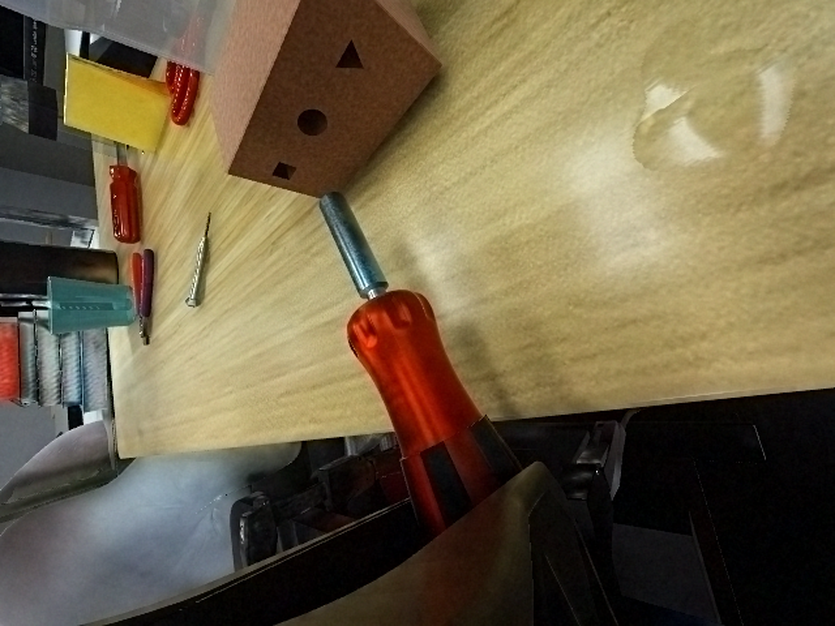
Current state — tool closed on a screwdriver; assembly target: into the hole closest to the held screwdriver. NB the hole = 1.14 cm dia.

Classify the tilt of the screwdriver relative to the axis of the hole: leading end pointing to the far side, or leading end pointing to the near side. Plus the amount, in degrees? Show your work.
Leading end at (332, 201)
50 mm back along its center line: (386, 315)
If it were straight, that would be at (373, 325)
The difference has a component of 3.5 px to the near side
At about 0.77 px/mm, that's 3.5 / 0.77 = 4.5 mm
Its tail end leans asin(4.5 / 50) = 5° that way, so its leading end points to the far side
So: Far side, 5°

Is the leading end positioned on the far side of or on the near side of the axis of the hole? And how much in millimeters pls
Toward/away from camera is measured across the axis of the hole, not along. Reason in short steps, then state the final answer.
Leading end at (332, 201), hole at (312, 123)
Gap along the axis ≈ 33.9 mm
Pushed straight in, it lands at (309, 131)
Its miss has a component of 7.4 px to the far side
Scale that way ≈ 2.3 px/mm
Offset = 7.4 / 2.3 = 3.2 mm
So: Far side, 3.2 mm

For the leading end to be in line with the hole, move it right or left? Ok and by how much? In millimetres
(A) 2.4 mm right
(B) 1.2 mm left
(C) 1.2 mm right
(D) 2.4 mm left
A

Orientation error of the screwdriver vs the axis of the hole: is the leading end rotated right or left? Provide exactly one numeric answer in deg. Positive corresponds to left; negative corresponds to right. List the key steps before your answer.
Leading end at (332, 201)
50 mm back along its center line: (386, 315)
If it were straight, that would be at (373, 325)
The difference has a component of 15.3 px right
At about 3.08 px/mm, that's 15.3 / 3.08 = 5.0 mm
Its tail end leans asin(5.0 / 50) = 6° that way, so its leading end points left
So: 6
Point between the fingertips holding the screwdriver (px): (484, 490)
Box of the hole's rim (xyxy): [297, 109, 327, 135]
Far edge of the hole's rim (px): (316, 135)
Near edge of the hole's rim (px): (308, 109)
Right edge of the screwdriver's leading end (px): (345, 197)
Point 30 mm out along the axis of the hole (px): (333, 185)
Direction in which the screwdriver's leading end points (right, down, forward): [-0.43, -0.85, 0.30]
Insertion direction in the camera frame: [-0.34, -0.91, 0.23]
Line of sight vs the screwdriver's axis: 48°
